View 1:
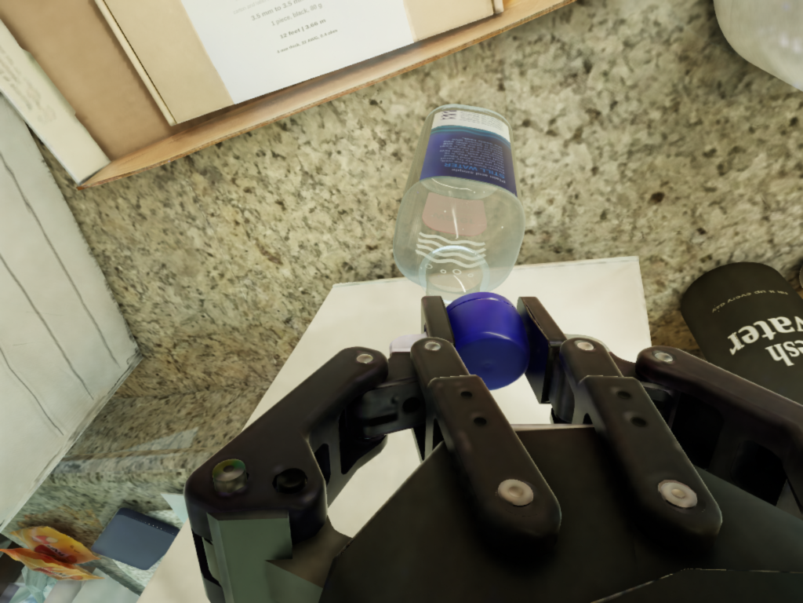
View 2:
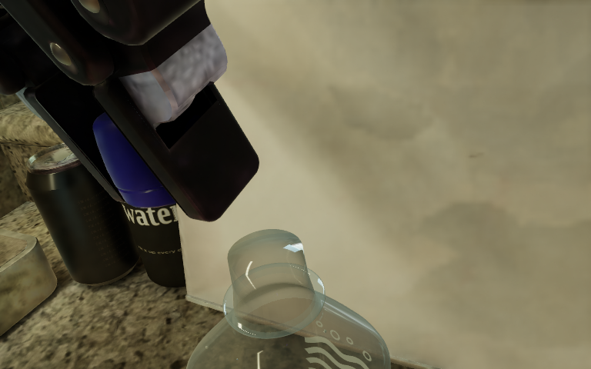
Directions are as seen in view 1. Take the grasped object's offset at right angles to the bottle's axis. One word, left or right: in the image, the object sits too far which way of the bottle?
right
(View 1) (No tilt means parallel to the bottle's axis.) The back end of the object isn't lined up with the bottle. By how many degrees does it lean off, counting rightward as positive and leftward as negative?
+8°
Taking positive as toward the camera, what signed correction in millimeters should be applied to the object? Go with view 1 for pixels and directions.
-15 mm
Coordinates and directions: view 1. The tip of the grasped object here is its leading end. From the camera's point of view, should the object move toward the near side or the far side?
Toward the far side.
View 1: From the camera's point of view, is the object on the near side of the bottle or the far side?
The near side.
